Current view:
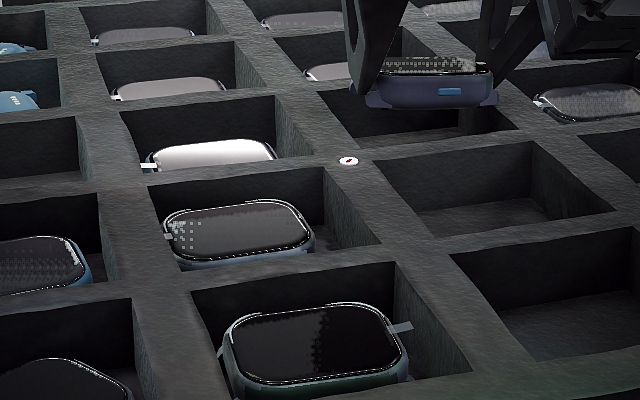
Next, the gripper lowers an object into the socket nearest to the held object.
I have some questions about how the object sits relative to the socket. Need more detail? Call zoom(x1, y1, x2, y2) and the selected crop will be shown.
zoom(270, 40, 610, 380)
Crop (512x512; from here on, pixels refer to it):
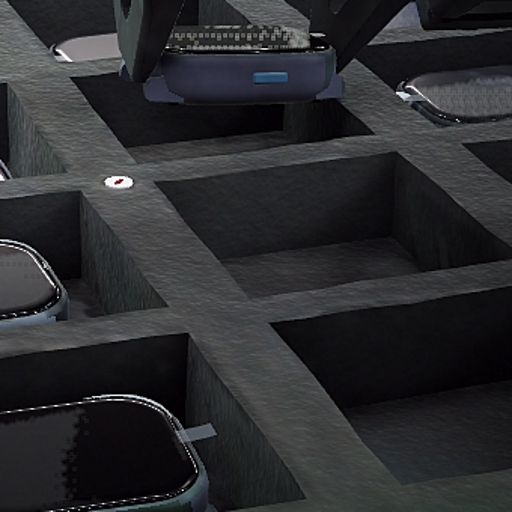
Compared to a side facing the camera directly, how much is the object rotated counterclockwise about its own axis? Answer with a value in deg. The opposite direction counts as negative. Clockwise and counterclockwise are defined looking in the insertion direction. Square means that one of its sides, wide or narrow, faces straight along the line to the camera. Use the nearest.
17
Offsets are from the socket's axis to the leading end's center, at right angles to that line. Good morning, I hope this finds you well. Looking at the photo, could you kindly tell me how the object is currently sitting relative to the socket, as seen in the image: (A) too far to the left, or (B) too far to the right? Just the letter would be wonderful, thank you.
B
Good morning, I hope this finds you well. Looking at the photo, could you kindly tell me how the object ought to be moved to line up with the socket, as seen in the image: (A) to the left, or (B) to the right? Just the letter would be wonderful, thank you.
A
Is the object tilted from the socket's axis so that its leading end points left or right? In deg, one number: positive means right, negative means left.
-1
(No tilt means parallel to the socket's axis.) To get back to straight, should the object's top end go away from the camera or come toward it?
Toward
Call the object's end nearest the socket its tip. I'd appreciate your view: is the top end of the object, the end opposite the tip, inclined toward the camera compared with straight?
No
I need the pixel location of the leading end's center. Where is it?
(229,96)
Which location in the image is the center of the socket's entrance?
(216,105)
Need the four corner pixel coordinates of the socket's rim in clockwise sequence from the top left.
(66,76), (286,54), (379,137), (135,165)
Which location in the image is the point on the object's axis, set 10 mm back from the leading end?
(231,54)
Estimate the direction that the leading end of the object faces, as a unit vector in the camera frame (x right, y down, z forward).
[-0.02, 0.96, 0.27]
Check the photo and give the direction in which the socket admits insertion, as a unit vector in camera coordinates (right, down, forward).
[0.01, 0.91, 0.42]
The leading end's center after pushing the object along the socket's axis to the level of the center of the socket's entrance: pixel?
(229,106)
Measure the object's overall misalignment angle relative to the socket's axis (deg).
10
